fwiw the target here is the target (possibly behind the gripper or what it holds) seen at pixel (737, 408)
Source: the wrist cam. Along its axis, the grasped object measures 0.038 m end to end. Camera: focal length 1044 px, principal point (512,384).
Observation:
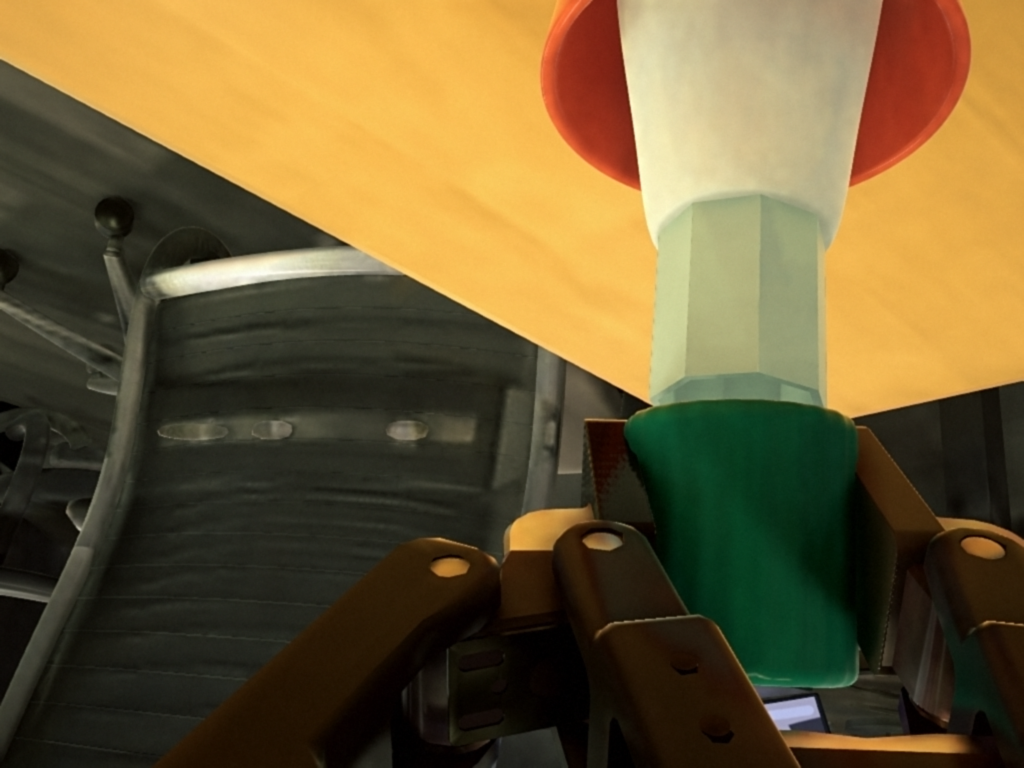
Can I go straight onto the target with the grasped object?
No. Tilt the grasped object's back end 11° toward the camera, pivoting on its leading end. Move the grasped object 11 mm away from the camera. Then push it straight on.

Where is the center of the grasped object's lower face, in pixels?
(738,420)

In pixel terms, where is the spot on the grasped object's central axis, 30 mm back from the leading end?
(738,621)

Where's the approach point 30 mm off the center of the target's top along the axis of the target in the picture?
(734,589)

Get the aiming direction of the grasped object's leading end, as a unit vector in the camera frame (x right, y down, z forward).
[0.05, -0.97, 0.22]

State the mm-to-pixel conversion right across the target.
6.2

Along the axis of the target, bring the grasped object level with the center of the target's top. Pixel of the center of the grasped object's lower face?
(738,382)

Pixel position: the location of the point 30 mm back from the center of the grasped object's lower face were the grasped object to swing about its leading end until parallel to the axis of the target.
(734,616)
